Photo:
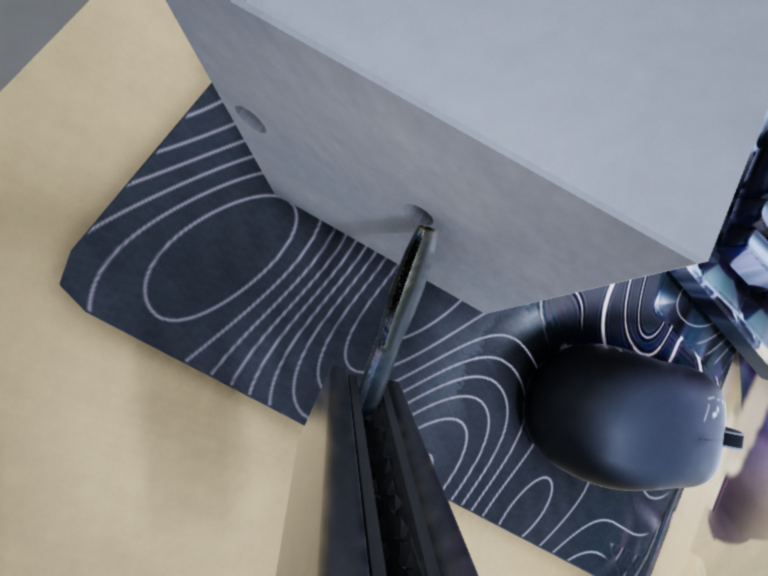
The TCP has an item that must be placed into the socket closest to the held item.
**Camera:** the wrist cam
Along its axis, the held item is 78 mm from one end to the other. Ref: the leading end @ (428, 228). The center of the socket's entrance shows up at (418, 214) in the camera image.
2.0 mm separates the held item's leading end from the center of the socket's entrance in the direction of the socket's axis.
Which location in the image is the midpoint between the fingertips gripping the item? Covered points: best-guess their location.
(348, 414)
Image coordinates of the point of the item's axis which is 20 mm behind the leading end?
(397, 312)
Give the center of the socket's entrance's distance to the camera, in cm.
8.0 cm
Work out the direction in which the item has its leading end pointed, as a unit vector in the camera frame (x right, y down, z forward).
[0.34, -0.94, -0.06]
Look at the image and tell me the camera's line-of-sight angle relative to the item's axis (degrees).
82
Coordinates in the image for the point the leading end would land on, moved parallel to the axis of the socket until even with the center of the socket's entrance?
(432, 221)
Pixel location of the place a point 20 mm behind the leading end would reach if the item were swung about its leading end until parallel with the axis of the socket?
(384, 305)
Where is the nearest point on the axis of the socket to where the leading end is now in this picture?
(413, 221)
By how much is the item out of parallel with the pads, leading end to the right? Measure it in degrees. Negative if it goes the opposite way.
-1
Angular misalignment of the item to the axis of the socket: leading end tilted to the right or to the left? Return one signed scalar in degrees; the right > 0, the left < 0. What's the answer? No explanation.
-10
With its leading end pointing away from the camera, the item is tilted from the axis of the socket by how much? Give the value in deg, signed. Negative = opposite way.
-14
